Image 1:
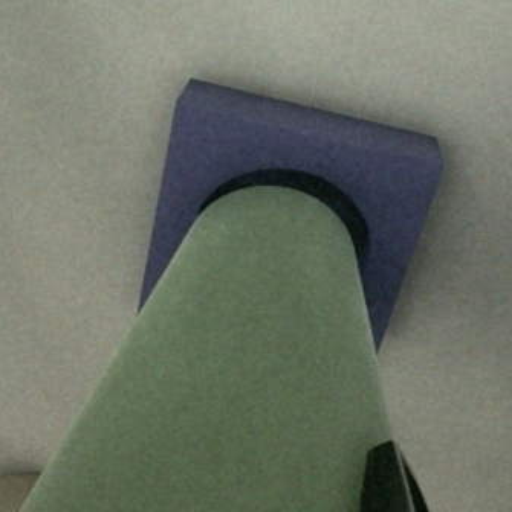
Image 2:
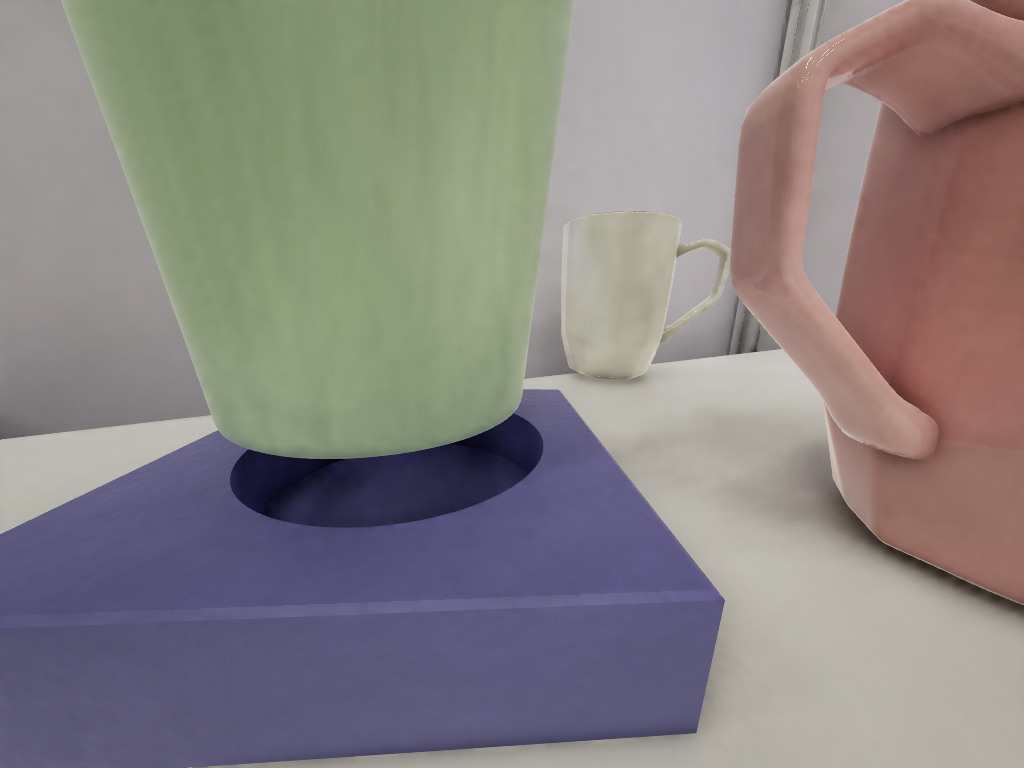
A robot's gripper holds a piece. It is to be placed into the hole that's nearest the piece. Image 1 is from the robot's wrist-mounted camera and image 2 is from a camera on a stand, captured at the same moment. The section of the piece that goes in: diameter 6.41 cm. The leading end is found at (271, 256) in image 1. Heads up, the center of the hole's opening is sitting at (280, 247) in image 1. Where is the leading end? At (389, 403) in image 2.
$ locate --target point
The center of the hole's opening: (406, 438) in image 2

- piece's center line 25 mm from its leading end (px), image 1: (262, 303)
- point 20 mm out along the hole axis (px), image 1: (275, 282)
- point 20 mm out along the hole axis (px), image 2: (402, 358)
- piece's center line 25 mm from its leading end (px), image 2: (382, 292)
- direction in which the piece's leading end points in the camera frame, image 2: [-0.02, 0.97, 0.24]
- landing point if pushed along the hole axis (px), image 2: (392, 443)
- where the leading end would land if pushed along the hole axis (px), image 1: (273, 240)

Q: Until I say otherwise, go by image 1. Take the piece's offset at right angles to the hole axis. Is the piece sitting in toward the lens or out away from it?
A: in

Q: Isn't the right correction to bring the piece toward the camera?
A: No

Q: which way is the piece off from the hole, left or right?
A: left

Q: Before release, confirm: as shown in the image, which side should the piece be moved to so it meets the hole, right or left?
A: Right

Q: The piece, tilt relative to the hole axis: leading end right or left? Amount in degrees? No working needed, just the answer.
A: 0°

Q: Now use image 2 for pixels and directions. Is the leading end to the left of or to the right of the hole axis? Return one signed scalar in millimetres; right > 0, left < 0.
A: -3.4
